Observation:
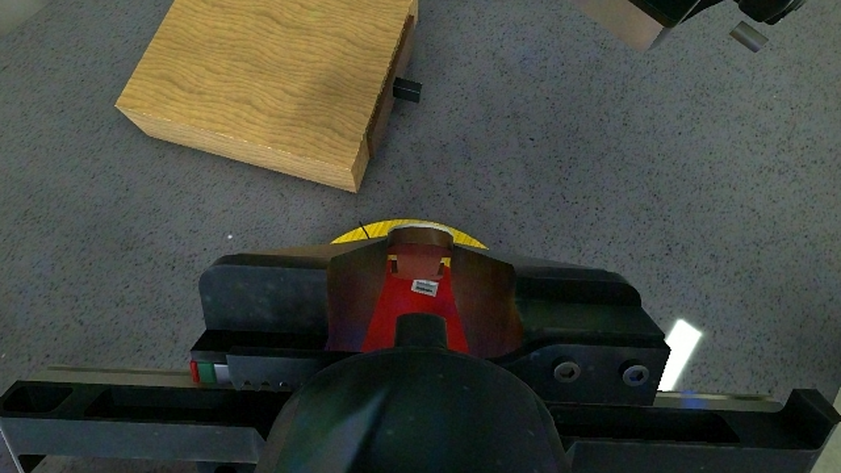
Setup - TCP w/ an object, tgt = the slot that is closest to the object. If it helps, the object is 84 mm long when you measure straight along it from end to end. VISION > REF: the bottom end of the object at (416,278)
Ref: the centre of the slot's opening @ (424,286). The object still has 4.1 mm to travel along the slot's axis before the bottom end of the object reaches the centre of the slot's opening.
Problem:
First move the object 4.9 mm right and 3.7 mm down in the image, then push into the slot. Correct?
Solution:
No. Roll the object 12° clockwise, as seen from its upper end. Then make that move, and guide it straight in.

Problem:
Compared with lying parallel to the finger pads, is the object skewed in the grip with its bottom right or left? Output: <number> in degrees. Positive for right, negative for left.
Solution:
0

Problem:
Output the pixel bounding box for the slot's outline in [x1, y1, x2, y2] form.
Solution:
[413, 278, 436, 294]

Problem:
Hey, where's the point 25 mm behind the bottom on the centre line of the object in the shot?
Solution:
(417,268)

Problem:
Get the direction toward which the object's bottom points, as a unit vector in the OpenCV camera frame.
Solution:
[-0.03, 0.29, 0.96]
